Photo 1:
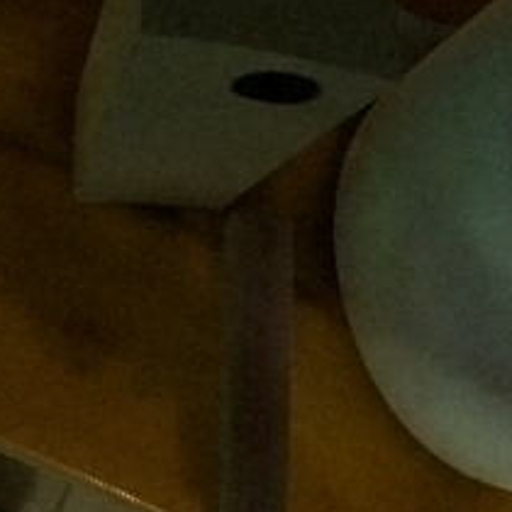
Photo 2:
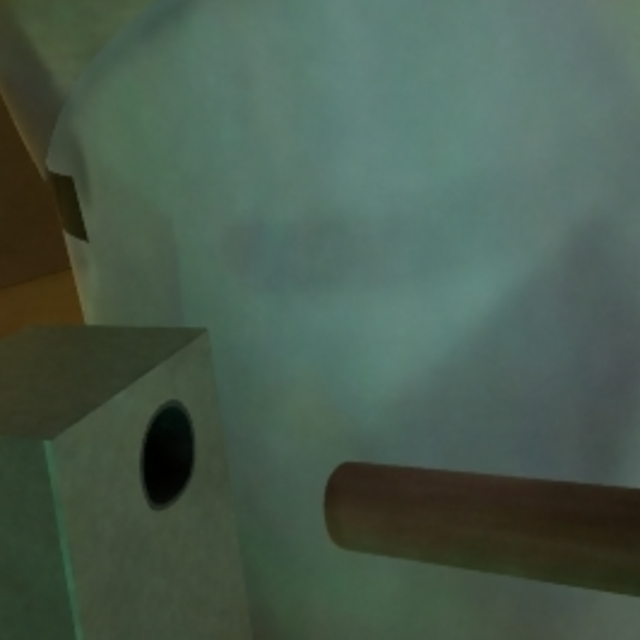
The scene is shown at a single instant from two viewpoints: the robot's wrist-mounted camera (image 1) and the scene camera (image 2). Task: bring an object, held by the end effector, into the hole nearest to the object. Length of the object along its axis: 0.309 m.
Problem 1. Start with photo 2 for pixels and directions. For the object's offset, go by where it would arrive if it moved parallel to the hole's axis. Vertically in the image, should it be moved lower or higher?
Higher
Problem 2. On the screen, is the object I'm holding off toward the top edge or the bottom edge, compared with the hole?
bottom
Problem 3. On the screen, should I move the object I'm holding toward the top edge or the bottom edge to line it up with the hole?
top
